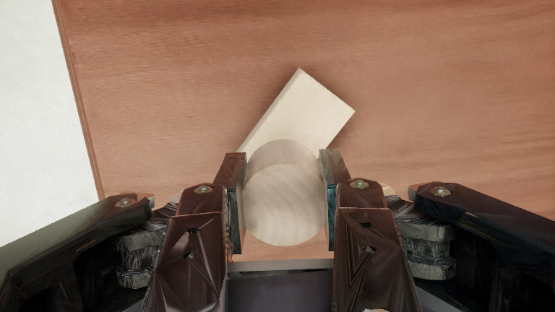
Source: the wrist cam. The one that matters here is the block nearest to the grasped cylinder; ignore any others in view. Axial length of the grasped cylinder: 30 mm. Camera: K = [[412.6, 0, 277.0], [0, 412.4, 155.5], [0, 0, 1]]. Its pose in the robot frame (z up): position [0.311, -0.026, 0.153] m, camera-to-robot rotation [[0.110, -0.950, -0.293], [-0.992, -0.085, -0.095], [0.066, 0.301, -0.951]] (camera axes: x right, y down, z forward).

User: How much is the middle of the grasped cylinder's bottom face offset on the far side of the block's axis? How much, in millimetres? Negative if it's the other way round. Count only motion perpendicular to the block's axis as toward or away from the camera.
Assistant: 3.4
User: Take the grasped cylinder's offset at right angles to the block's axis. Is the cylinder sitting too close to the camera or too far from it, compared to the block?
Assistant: Too far
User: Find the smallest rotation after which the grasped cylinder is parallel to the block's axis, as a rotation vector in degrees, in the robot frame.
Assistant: [4, 0, 0]
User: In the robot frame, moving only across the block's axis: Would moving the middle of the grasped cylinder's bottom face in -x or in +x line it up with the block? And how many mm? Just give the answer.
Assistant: 4.7 mm +x
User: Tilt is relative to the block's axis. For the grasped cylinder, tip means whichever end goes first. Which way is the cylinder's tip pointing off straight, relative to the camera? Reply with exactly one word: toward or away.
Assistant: away
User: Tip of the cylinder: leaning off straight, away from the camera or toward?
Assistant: Away
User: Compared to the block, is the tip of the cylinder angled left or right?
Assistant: Right.
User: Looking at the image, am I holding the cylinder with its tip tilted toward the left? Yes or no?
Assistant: No
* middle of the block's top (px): [286, 147]
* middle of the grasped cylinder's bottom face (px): [283, 174]
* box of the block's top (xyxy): [218, 70, 356, 216]
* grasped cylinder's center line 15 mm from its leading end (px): [283, 189]
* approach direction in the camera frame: [-0.07, -0.30, 0.95]
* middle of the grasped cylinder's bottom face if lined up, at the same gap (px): [291, 163]
